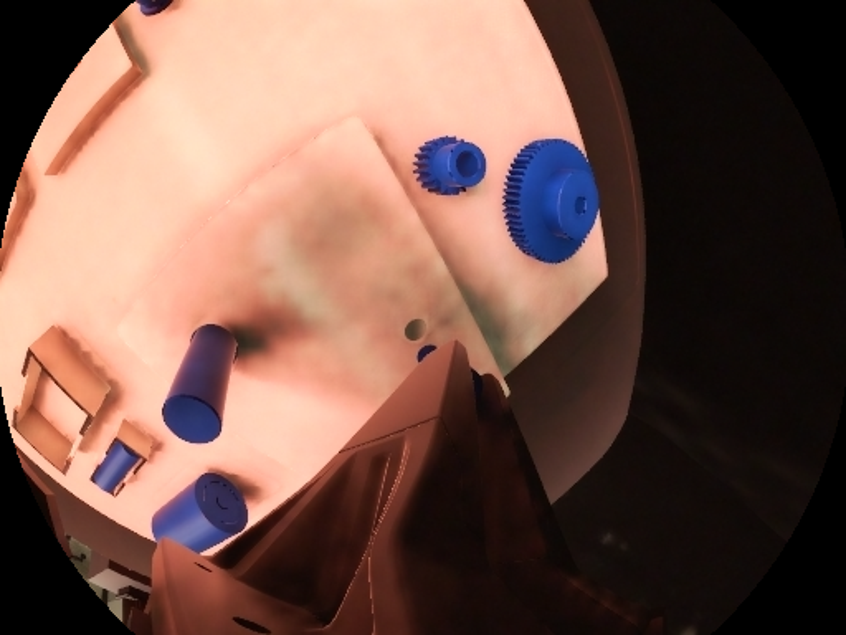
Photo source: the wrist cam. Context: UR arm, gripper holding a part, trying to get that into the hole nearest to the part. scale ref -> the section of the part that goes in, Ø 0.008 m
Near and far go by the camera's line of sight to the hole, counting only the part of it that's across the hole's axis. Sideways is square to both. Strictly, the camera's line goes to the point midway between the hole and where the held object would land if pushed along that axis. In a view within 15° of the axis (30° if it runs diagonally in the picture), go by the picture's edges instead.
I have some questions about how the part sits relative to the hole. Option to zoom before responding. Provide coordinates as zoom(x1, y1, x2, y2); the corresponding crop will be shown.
zoom(350, 260, 520, 430)
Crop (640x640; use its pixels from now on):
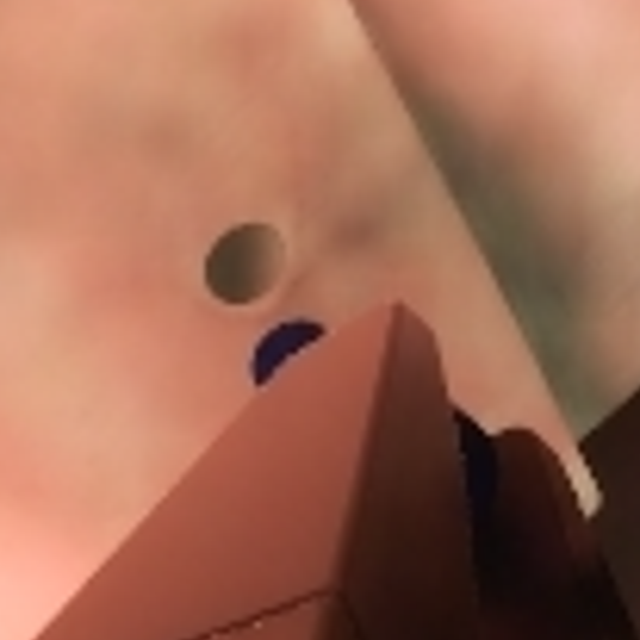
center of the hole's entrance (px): (247, 264)
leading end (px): (293, 359)
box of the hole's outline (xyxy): [205, 223, 287, 304]
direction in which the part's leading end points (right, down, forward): [-0.29, -0.21, 0.93]
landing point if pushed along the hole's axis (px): (230, 288)
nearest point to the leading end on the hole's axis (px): (312, 333)
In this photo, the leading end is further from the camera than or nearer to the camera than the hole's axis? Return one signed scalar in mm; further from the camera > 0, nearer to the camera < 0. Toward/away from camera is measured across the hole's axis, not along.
0.8
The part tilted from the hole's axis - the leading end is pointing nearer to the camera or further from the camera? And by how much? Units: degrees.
Can't tell exactly from this view: probably between 6.0° nearer and 25.0° further. I'd look again from closer, or from another side.
